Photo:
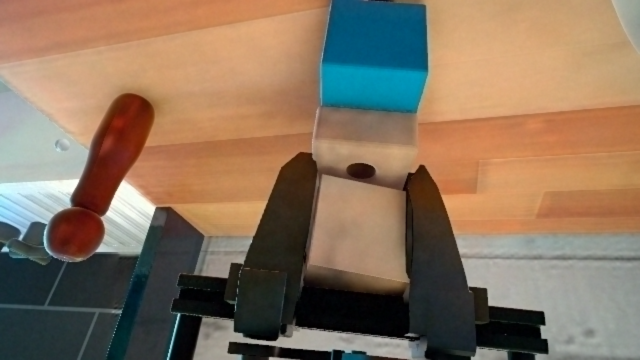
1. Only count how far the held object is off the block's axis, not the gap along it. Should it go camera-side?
Yes.
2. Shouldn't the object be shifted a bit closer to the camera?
Yes
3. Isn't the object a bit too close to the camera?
No
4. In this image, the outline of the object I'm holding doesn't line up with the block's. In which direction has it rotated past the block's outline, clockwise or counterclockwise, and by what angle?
Clockwise, 11°.
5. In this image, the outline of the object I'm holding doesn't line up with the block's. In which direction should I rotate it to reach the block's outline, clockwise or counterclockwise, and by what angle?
Counterclockwise, 11°.
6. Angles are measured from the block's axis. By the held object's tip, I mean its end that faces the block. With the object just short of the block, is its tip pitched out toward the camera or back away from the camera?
Back away from the camera
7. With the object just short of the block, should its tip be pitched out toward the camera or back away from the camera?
Out toward the camera
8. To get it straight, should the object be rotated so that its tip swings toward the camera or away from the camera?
Toward the camera
